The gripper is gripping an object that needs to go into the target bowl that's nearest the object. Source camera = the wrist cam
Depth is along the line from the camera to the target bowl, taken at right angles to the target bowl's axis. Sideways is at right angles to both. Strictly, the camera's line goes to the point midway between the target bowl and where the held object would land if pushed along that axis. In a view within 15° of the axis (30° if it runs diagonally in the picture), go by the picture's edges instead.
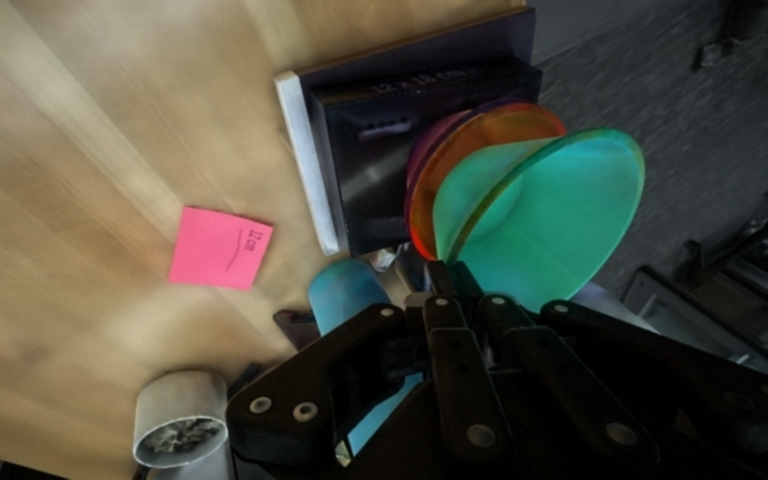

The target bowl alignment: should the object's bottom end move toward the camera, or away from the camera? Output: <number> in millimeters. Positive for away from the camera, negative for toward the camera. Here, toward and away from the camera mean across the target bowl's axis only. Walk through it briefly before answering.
Leading end at (477, 196), target bowl at (493, 196)
Gap along the axis ≈ 12.6 mm
Pushed straight in, it lands at (465, 186)
Its miss has a component of 27.5 px toward the camera
Scale that way ≈ 1.05 px/mm
Offset = 27.5 / 1.05 = 26.2 mm
Answer: +26.2

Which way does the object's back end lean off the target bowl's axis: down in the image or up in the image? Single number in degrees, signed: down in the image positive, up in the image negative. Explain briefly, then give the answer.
Leading end at (477, 196)
50 mm back along its center line: (538, 242)
If it were straight, that would be at (534, 245)
The difference has a component of 4.6 px up in the image
At about 2.08 px/mm, that's 4.6 / 2.08 = 2.2 mm
Its back end leans asin(2.2 / 50) = 3° that way, so its leading end points down in the image
Answer: -3

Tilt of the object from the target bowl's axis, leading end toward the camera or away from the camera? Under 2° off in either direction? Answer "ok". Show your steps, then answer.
If it were straight, the object would be seen about 48° from end-on
It's seen about 49° from end-on
Its back end leans 49 - 48 = 1° away from the camera, so its leading end points toward the camera
Answer: ok
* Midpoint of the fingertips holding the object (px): (443, 280)
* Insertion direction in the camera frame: [-0.39, -0.58, 0.72]
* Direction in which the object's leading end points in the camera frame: [-0.42, -0.55, 0.72]
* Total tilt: 3°
